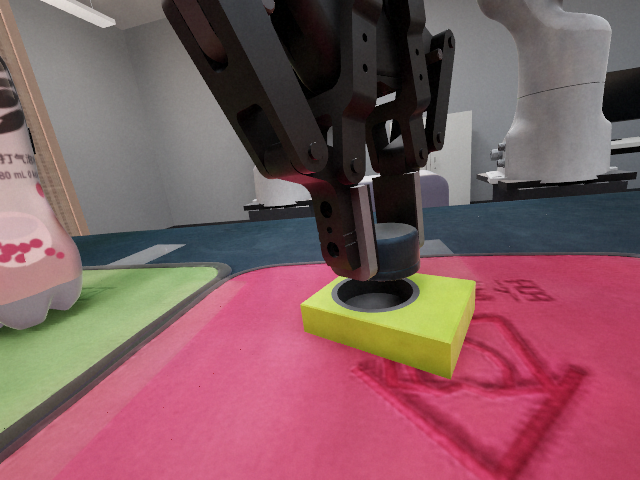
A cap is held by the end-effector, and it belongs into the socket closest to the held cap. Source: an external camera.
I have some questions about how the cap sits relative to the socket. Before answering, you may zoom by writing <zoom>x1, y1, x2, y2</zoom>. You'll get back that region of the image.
<zoom>290, 200, 480, 390</zoom>
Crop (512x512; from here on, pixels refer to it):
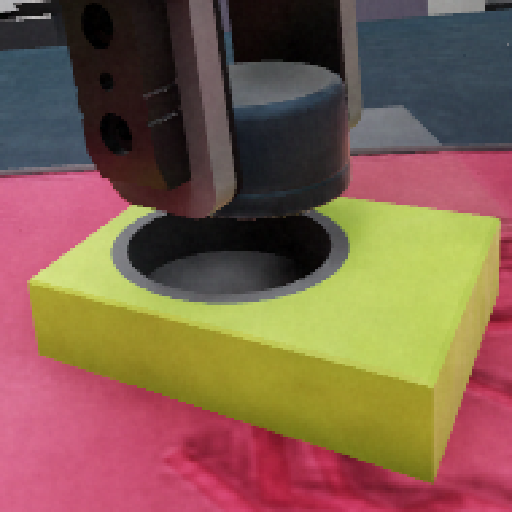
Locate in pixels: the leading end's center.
x=254, y=180
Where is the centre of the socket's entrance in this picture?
x=226, y=242
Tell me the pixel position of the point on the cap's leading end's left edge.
x=162, y=185
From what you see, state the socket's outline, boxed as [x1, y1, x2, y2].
[127, 202, 331, 294]
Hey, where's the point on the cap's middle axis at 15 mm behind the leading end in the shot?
x=248, y=97
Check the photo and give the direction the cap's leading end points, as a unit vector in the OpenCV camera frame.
[0.13, 0.95, 0.27]
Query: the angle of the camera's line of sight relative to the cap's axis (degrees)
68 degrees
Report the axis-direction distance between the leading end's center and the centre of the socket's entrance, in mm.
11.5 mm
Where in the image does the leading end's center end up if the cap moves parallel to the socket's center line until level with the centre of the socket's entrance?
x=258, y=241
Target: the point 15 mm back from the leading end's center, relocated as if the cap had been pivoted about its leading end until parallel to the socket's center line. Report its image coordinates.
x=249, y=97
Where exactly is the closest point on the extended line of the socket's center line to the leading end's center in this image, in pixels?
x=222, y=182
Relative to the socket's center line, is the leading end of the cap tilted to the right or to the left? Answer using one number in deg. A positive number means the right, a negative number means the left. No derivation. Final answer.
1
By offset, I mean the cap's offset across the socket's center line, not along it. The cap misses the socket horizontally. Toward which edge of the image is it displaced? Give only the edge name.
right
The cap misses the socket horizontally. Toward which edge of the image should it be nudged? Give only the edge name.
left
